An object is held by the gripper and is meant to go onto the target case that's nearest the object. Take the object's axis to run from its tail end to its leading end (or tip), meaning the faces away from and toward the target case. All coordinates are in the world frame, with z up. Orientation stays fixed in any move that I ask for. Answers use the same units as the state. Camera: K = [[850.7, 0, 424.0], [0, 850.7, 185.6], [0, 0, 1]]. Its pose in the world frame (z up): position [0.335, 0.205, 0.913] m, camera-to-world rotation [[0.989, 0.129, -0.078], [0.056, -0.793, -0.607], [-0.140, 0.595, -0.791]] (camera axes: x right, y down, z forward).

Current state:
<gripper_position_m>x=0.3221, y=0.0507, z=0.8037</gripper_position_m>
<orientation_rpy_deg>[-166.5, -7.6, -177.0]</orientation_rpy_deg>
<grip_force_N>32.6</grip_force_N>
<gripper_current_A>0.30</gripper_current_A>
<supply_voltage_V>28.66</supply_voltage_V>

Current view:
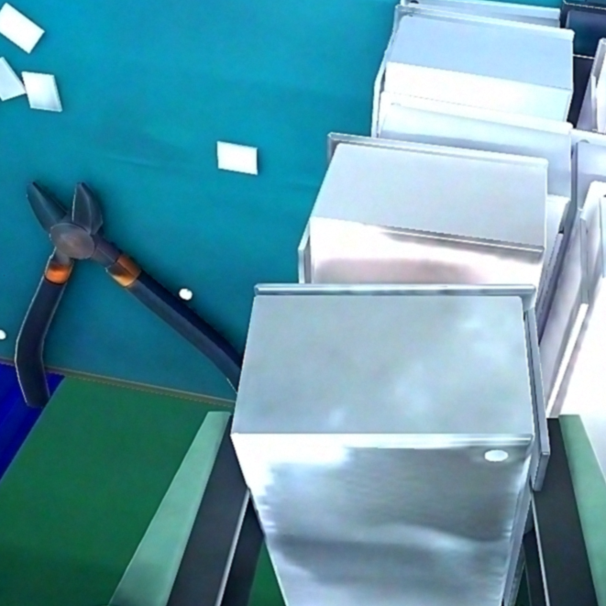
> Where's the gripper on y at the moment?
0.0507 m
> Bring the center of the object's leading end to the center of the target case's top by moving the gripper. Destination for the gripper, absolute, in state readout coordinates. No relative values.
x=0.3217, y=0.0482, z=0.7917
